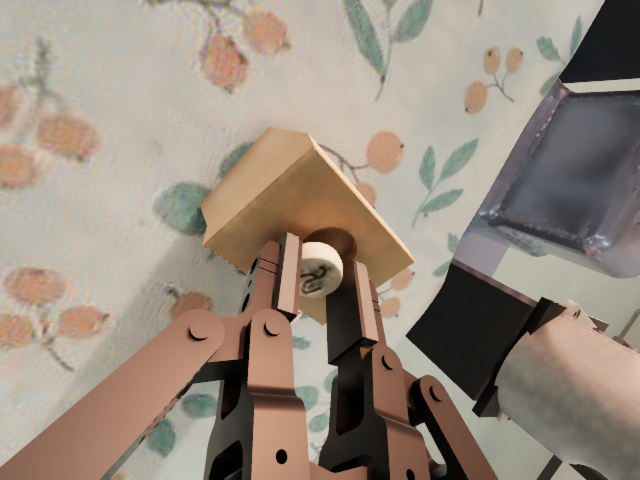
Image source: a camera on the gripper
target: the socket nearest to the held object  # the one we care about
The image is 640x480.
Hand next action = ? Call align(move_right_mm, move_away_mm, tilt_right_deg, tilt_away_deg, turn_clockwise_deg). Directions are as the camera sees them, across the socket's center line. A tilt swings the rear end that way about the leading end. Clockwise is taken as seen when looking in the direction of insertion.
align(7.3, 1.6, 7, 0, 0)
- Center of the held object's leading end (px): [313, 262]
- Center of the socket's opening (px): [327, 252]
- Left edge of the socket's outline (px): [298, 260]
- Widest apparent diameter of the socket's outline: 60 px
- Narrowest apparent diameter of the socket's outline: 47 px
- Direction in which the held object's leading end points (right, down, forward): [-0.05, -0.60, 0.80]
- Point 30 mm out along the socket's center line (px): [343, 301]
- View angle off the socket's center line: 39 degrees

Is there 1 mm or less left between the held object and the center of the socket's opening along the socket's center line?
No
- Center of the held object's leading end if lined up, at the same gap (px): [330, 260]
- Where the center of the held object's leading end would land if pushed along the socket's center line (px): [311, 254]
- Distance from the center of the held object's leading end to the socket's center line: 7.4 mm
